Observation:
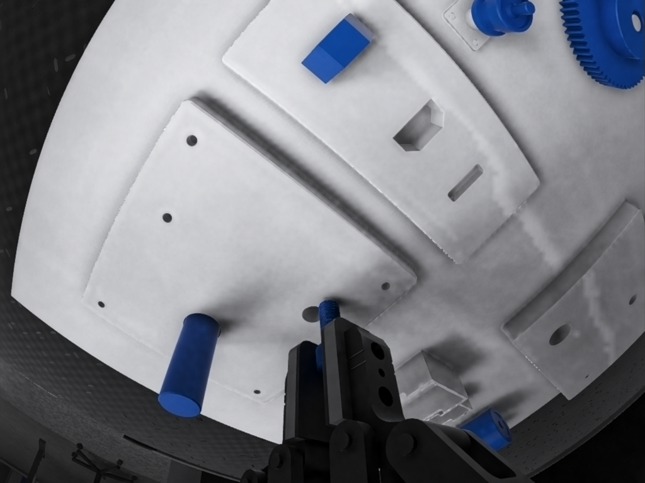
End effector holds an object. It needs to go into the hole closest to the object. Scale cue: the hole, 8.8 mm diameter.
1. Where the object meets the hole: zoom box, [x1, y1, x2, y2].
[280, 250, 380, 350]
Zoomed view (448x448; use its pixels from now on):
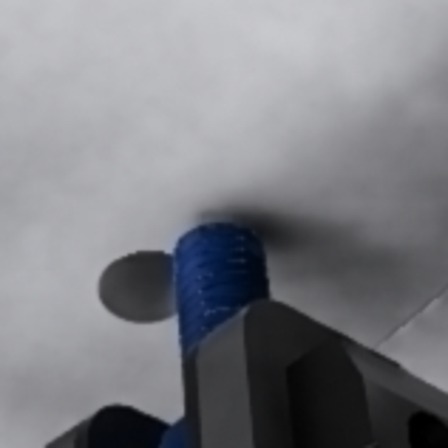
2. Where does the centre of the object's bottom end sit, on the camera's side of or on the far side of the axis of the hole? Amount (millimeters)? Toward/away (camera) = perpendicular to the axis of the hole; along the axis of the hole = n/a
5 mm to the camera's side
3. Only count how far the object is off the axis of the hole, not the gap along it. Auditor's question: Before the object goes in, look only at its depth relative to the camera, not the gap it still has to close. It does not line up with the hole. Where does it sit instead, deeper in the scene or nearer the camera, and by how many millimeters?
Nearer the camera, 5 mm
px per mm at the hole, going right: 10.8
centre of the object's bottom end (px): (218,248)
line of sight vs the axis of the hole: 41°
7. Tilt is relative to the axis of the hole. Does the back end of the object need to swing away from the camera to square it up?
No
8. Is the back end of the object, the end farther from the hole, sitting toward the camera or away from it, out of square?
Away from it
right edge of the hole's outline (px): (195,283)
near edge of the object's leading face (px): (215,219)
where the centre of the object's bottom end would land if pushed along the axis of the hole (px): (216,237)
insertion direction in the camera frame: [-0.07, -0.48, 0.88]
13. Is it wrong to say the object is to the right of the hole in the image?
No
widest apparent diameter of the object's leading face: 93 px
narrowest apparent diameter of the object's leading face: 57 px
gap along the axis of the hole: 2 mm
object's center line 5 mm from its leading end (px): (222,292)
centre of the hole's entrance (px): (147,288)
